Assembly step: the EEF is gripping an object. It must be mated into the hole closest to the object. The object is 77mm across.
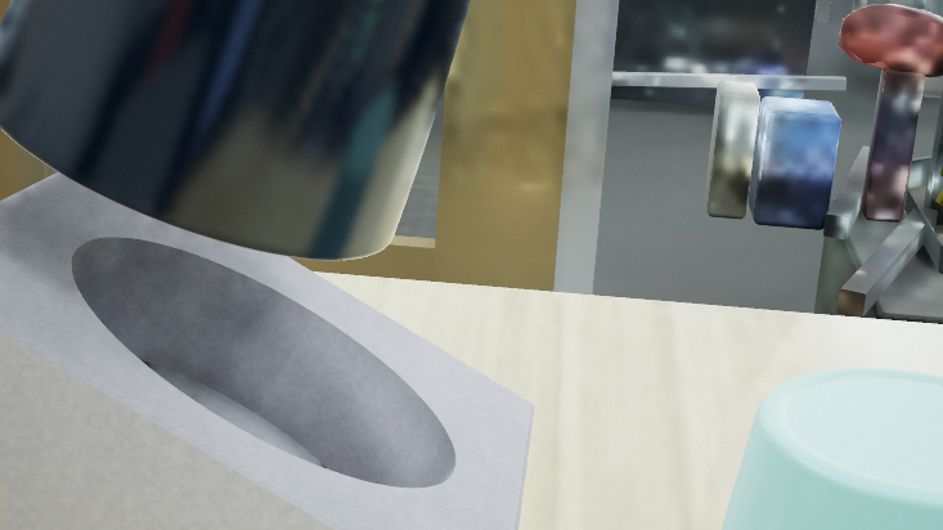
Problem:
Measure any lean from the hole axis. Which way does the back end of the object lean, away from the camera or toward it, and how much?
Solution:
Toward the camera, 4 degrees.
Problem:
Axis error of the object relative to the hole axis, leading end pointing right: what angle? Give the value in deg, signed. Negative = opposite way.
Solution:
8
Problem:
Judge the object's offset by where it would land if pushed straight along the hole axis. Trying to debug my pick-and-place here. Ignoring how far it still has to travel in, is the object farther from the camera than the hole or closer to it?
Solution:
Farther
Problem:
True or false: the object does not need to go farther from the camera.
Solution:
True
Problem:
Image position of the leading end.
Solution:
[191, 157]
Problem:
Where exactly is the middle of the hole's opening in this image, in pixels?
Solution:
[269, 356]
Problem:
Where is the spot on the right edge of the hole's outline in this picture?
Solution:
[456, 462]
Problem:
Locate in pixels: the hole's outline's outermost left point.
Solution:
[77, 247]
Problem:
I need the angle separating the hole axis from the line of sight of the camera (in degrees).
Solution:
72 degrees
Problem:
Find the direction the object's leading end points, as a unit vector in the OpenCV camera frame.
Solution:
[-0.39, 0.87, 0.29]
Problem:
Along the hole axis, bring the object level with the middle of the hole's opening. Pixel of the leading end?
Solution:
[126, 271]
